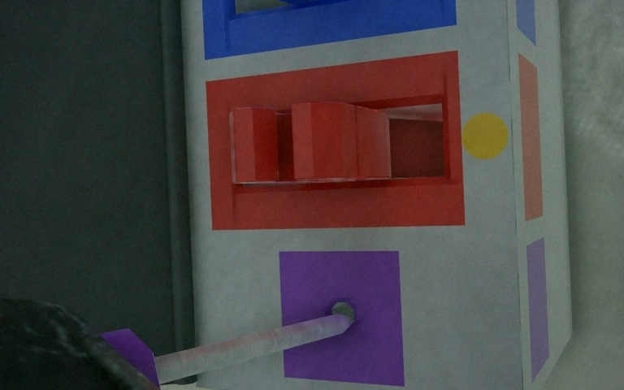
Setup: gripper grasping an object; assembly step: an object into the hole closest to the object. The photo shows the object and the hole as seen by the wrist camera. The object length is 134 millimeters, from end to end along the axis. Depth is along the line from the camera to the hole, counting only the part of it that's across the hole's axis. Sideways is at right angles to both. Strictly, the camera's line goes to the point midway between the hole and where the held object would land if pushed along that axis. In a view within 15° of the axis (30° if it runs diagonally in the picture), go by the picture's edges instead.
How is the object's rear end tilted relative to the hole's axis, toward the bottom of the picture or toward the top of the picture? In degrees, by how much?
up, 6°
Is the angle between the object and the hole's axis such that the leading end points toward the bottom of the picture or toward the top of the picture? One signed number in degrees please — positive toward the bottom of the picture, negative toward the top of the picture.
6
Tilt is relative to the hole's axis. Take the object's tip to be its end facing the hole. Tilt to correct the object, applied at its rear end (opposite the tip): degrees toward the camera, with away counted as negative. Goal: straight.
10°
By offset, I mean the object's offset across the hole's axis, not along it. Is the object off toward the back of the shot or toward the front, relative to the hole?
Toward the front
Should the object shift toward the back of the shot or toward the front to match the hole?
Toward the back
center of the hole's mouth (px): (339, 316)
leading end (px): (347, 321)
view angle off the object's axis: 35°
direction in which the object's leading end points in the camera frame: [0.60, -0.01, 0.80]
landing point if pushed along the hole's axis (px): (349, 320)
